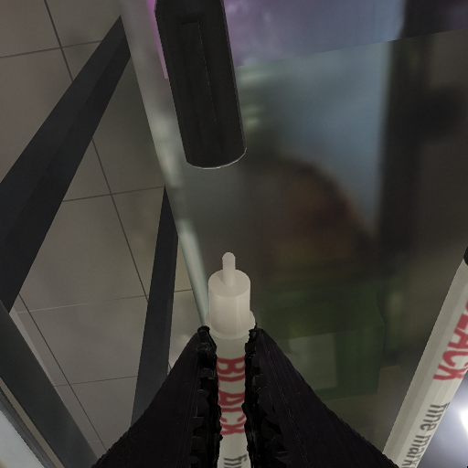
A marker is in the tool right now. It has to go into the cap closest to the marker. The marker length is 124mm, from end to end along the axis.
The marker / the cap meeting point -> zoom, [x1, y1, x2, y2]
[60, 80, 340, 360]
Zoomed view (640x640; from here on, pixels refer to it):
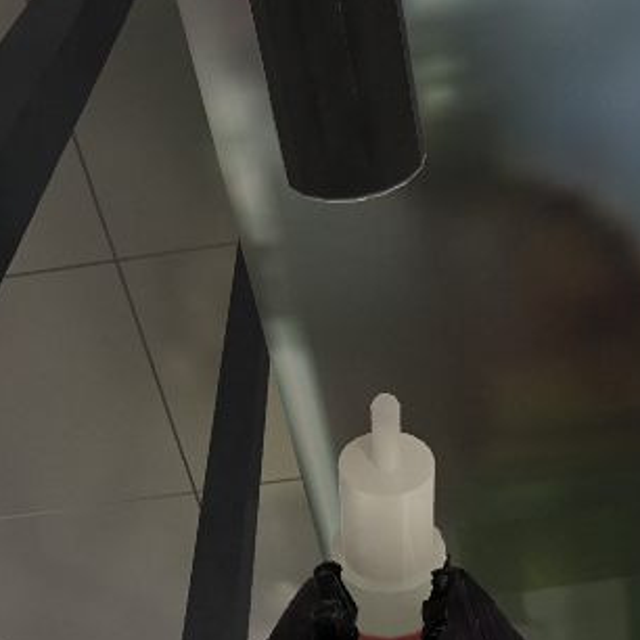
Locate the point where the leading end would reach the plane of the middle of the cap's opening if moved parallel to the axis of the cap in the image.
(354, 236)
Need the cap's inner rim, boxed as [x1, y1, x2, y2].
[297, 141, 414, 199]
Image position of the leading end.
(385, 396)
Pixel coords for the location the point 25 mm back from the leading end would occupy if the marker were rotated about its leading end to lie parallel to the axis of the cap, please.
(427, 615)
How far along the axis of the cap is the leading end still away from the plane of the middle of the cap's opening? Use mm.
14 mm
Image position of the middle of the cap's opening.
(355, 169)
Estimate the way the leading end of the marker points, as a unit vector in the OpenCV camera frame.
[-0.01, -0.80, -0.60]
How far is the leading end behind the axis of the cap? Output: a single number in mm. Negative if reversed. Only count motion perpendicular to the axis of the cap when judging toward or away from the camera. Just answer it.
-9
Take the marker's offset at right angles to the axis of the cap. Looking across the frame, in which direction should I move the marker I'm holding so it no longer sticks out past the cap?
To the right.
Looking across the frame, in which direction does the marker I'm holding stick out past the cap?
To the left.
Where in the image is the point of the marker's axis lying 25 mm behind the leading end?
(389, 618)
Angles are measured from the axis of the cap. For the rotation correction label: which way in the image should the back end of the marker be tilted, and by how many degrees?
Right, 7.7°
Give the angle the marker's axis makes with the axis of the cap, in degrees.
7.7°
